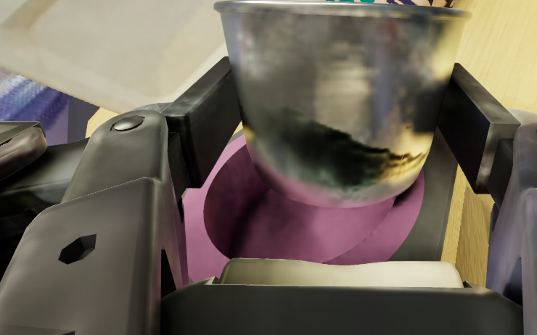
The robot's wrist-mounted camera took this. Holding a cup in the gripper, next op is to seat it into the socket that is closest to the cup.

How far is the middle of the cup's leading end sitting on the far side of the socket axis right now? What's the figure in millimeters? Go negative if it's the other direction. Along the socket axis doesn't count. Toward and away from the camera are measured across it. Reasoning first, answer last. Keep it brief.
Leading end at (337, 156), socket at (305, 168)
Gap along the axis ≈ 7.9 mm
Pushed straight in, it lands at (340, 173)
Its miss has a component of 12.9 px toward the camera
Scale that way ≈ 1.91 px/mm
Offset = 12.9 / 1.91 = 6.8 mm
Answer: -6.8
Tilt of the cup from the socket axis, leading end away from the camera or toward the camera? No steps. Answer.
toward
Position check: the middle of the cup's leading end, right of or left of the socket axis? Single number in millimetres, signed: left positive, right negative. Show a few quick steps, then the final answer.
Leading end at (337, 156), socket at (305, 168)
Gap along the axis ≈ 7.9 mm
Pushed straight in, it lands at (340, 173)
Its miss has a component of 33.7 px right
Scale that way ≈ 2.69 px/mm
Offset = 33.7 / 2.69 = 12.5 mm
Answer: -12.5
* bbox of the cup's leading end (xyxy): [254, 125, 419, 212]
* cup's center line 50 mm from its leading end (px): (342, 16)
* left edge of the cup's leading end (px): (255, 160)
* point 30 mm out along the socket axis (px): (292, 99)
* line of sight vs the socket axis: 50 degrees
